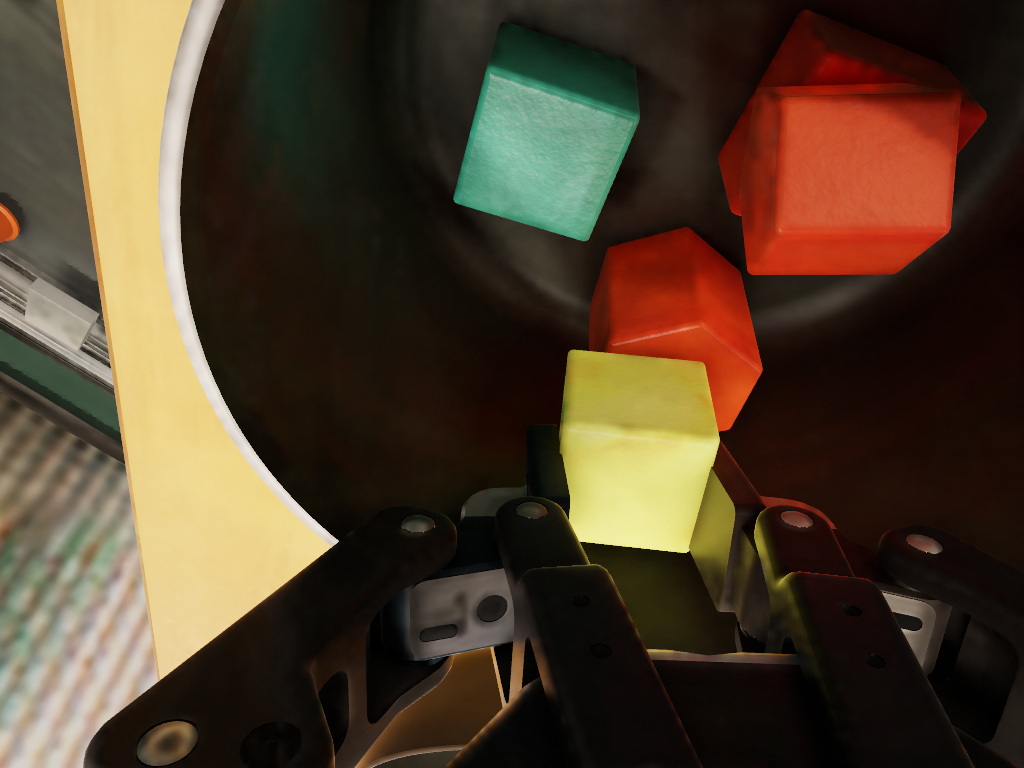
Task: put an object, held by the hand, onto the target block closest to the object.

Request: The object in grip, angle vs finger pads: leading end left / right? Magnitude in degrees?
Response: Right, 5°
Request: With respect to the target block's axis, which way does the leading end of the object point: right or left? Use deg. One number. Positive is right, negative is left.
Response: -1
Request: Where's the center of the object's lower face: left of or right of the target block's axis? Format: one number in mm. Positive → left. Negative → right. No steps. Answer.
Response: 11
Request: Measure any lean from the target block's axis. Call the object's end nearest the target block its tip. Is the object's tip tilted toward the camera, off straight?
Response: No.
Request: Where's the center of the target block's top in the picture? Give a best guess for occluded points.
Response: [672, 389]
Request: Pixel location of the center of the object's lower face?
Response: [626, 411]
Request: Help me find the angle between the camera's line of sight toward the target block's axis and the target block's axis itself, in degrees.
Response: 45°
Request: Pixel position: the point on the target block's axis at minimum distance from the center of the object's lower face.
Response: [674, 409]
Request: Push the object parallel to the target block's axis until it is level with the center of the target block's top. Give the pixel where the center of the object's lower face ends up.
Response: [625, 390]
